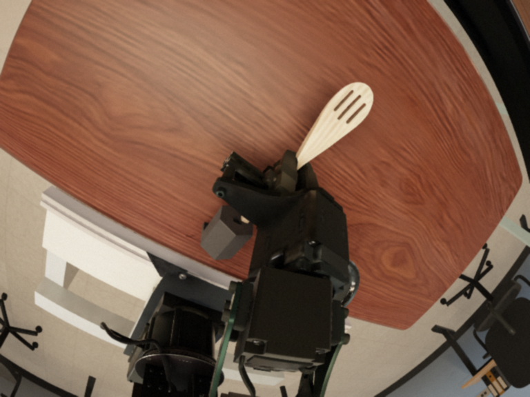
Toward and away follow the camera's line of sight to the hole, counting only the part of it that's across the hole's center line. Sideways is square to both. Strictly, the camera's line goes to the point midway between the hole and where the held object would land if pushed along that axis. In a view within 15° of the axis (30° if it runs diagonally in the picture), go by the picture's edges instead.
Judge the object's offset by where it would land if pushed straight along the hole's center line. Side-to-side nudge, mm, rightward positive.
-4.1 mm
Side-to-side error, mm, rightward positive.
4.1 mm
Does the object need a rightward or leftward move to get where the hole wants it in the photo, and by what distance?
Leftward, 4.1 mm
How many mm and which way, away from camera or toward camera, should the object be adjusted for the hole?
4.2 mm toward the camera.
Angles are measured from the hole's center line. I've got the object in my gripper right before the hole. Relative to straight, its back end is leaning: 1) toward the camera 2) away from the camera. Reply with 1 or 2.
2
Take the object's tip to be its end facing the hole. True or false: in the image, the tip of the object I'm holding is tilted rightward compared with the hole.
False
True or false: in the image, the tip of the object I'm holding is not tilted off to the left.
False
